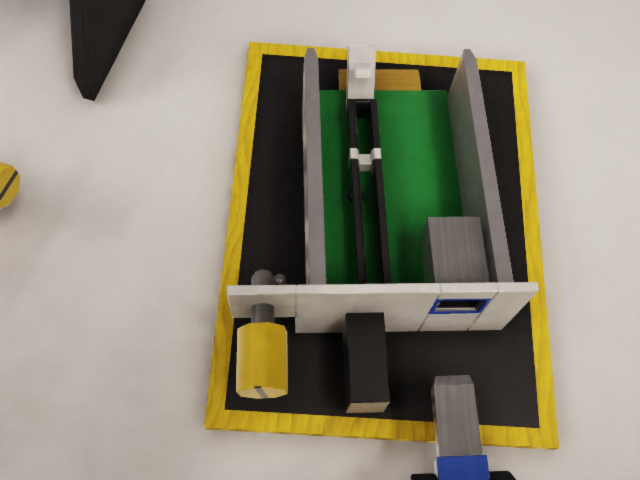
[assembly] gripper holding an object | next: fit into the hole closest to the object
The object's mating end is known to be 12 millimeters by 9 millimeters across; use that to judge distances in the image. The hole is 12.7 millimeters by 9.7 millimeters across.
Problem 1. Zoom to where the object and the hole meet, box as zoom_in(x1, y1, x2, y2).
zoom_in(310, 230, 560, 480)
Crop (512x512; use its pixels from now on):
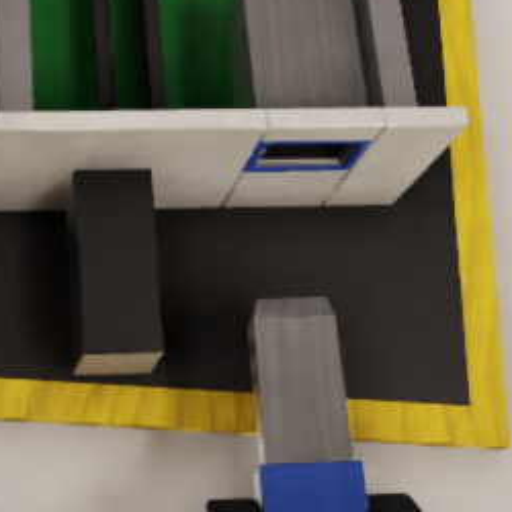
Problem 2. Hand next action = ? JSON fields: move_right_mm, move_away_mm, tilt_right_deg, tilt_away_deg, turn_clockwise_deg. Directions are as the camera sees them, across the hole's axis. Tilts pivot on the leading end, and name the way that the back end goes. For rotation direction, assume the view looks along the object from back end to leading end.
{"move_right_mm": 5.1, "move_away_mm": -2.3, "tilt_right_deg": 0, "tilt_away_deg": 0, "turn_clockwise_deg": 8}
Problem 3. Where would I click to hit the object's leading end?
(288, 303)
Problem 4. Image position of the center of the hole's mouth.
(305, 157)
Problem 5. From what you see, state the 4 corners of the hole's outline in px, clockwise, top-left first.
(269, 145), (359, 144), (341, 167), (254, 169)
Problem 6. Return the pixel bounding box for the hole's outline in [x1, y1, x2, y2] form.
[254, 144, 359, 169]
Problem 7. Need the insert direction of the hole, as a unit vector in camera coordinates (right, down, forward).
[-0.03, -0.90, 0.43]
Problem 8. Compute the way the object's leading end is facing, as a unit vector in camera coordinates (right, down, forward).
[-0.02, -0.91, 0.42]
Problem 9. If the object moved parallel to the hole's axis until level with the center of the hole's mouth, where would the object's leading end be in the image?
(272, 165)
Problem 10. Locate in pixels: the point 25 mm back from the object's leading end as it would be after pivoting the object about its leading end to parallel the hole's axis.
(309, 482)
